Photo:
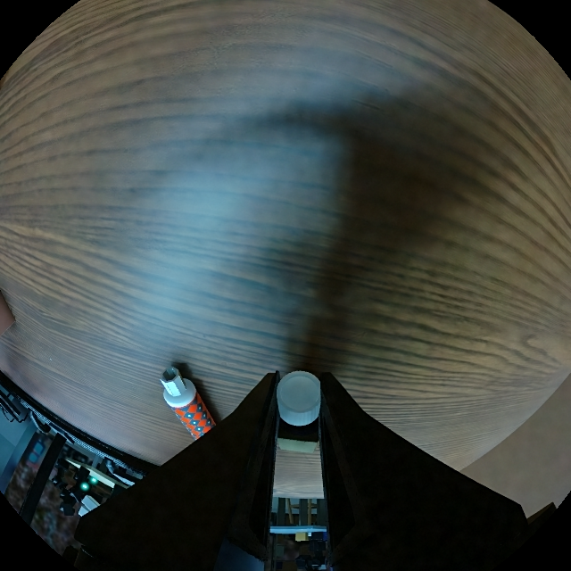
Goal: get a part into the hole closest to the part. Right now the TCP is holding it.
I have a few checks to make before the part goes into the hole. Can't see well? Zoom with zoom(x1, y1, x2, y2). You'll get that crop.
zoom(250, 370, 350, 470)
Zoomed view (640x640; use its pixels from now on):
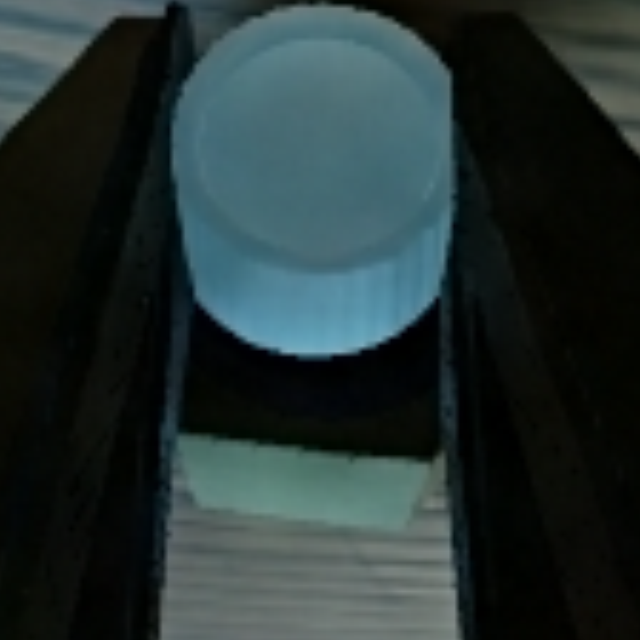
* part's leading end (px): (316, 220)
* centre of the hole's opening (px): (330, 254)
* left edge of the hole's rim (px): (188, 248)
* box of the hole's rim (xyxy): [188, 129, 472, 386]
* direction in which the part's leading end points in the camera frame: [0.04, 0.69, 0.72]
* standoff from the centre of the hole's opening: 6.0 mm
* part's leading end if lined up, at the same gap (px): (331, 223)
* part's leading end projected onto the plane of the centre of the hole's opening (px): (315, 251)

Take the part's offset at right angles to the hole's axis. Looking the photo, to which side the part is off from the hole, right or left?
Left

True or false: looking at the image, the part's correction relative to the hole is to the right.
True

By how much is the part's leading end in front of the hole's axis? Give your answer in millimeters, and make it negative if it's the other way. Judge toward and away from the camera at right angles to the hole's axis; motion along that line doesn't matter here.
-0.2

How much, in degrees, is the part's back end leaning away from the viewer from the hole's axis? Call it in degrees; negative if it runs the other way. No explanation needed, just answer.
-5

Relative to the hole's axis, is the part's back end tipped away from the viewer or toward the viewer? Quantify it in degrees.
toward, 5°
